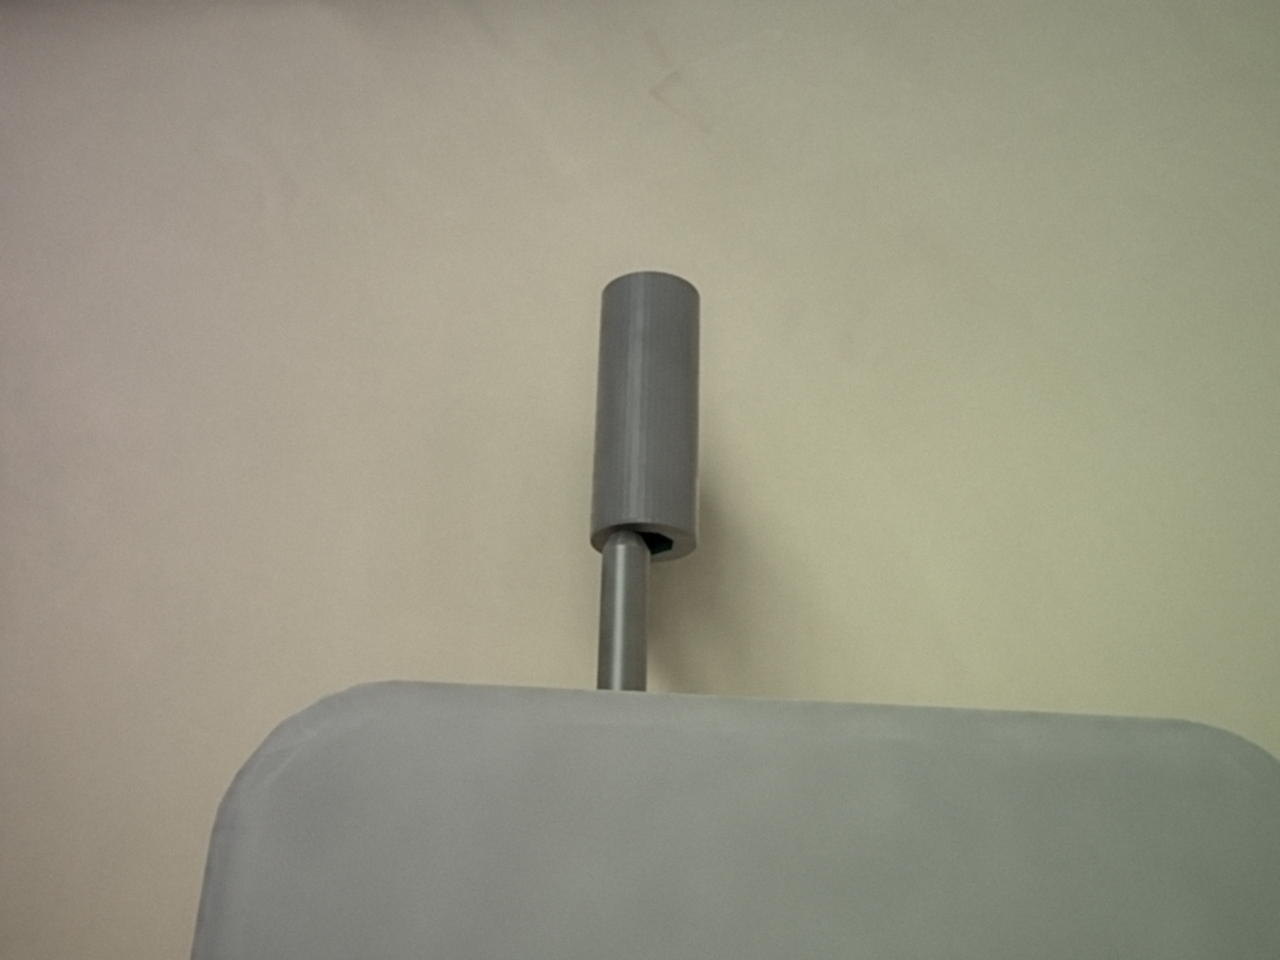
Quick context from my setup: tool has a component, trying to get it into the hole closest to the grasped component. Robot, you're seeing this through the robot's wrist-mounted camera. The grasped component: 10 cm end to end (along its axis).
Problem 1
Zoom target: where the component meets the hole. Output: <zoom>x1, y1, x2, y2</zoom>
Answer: <zoom>470, 490, 730, 750</zoom>
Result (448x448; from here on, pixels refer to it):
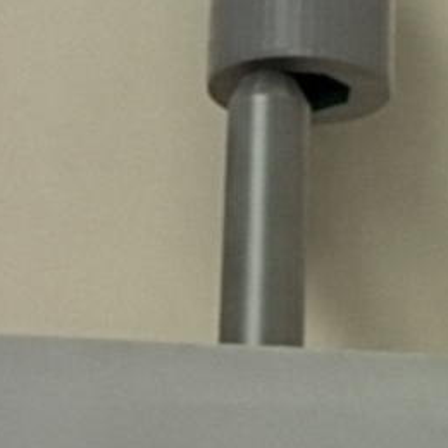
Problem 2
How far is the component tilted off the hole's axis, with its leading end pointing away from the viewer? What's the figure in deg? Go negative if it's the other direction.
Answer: 0
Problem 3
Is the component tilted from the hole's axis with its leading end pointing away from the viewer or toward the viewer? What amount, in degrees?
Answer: 0°
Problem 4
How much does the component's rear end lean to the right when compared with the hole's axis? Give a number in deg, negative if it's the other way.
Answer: 0
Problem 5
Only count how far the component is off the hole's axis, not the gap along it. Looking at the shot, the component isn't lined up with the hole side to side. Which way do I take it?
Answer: Right
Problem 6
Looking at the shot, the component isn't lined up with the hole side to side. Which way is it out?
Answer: Left
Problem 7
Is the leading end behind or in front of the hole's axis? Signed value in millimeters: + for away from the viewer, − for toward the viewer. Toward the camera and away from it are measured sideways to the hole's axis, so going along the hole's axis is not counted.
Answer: -3.8
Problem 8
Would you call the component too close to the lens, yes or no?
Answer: Yes
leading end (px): (269, 78)
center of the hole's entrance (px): (299, 92)
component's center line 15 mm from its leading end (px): (263, 242)
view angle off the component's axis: 67°
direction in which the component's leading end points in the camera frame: [0.03, -0.90, 0.43]
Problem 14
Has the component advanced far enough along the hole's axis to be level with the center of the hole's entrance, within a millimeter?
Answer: yes
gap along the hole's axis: 0.3 mm
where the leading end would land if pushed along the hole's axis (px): (269, 74)
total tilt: 0°
